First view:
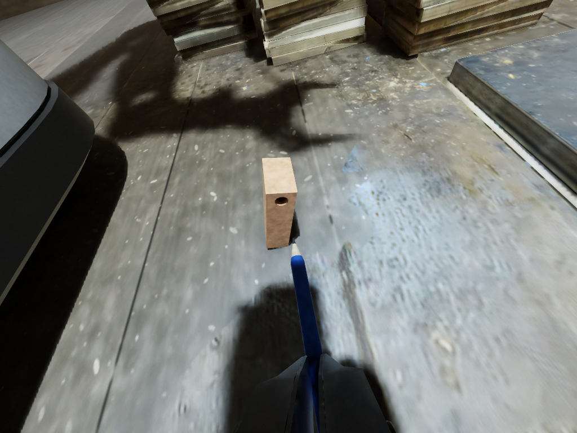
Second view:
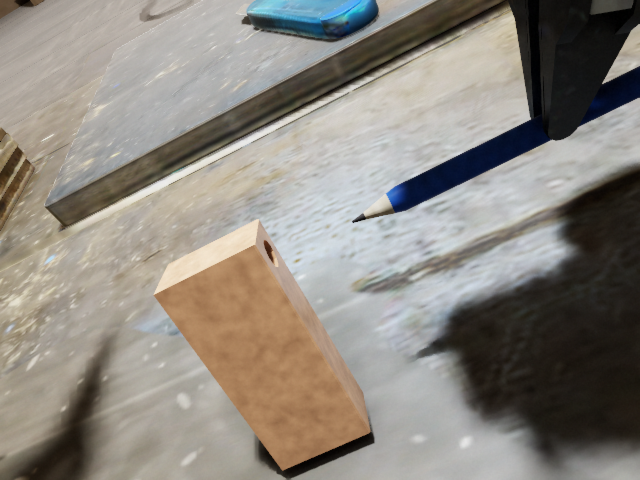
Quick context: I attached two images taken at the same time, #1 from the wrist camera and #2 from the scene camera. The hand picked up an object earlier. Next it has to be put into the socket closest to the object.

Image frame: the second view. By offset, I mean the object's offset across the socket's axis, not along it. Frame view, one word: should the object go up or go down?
up

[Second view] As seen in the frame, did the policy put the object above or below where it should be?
Below

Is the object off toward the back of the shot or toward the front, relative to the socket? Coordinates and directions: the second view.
Toward the back

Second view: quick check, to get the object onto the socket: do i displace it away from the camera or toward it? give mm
toward the camera, 5.1 mm
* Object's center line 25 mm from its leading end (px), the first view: (300, 281)
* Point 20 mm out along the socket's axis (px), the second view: (334, 222)
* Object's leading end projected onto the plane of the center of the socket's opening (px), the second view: (278, 258)
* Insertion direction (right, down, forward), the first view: [-0.14, -0.82, 0.55]
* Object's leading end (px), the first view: (293, 238)
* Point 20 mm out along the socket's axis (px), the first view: (285, 228)
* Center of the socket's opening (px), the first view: (281, 201)
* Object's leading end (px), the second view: (352, 222)
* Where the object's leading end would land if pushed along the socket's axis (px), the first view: (287, 204)
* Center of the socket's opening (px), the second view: (270, 253)
